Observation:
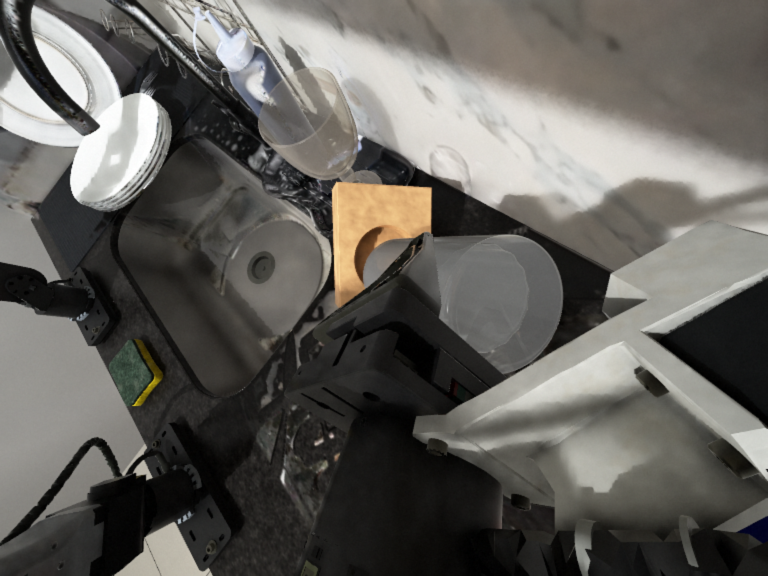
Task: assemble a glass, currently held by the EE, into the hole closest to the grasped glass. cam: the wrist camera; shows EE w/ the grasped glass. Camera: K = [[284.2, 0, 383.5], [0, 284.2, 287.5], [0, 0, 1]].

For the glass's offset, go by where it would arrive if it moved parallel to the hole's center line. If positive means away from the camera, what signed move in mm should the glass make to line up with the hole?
+2 mm
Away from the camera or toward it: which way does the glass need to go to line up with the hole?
away
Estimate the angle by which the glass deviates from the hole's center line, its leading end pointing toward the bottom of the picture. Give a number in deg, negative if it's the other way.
-1
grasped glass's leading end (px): [398, 275]
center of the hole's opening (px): [388, 260]
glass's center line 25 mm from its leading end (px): [408, 278]
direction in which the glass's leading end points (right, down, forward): [-0.28, -0.14, 0.95]
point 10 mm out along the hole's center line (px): [390, 260]
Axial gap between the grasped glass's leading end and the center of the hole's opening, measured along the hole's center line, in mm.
Unclear from this far: about 37 to 68 mm. A closer look would settle it.
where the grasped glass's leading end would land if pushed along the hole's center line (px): [384, 272]
